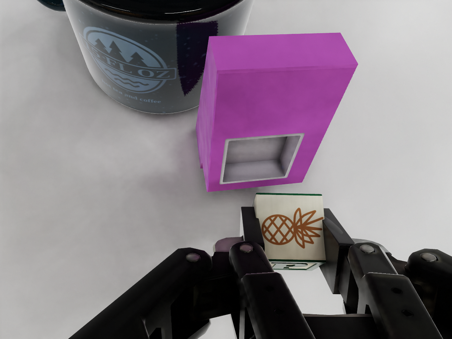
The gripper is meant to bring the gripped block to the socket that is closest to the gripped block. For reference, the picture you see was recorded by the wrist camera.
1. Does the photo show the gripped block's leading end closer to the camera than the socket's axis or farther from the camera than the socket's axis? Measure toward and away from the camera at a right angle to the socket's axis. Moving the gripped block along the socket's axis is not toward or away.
farther

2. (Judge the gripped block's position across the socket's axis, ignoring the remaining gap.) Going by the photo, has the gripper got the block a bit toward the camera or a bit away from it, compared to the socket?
A bit away from the camera, 10.6 mm.

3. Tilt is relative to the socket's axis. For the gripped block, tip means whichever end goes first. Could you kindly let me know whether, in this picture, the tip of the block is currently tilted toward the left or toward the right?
The tip is tilted toward the right.

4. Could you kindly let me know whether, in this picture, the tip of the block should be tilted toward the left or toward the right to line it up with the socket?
The tip should be tilted toward the left.

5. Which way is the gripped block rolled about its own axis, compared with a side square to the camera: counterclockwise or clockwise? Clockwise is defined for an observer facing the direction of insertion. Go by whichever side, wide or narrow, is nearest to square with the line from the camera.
clockwise

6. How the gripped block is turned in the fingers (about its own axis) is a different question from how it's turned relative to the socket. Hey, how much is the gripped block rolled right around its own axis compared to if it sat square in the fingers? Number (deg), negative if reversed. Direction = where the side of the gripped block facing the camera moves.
0

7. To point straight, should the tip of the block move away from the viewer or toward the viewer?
away

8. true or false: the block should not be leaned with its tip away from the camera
false

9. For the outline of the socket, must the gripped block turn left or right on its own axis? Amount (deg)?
right, 5 deg

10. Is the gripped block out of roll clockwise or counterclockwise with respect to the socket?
counterclockwise
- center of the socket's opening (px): (259,160)
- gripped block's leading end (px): (283,202)
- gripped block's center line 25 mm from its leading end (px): (286,256)
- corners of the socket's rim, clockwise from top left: (228,140), (300,135), (284,176), (222,182)
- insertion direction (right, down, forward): [-0.17, -0.81, 0.56]
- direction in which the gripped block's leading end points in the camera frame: [0.02, -0.93, 0.38]
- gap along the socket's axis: 20.3 mm
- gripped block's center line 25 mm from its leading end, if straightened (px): (298,252)
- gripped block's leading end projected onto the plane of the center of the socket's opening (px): (273,168)
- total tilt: 16 deg
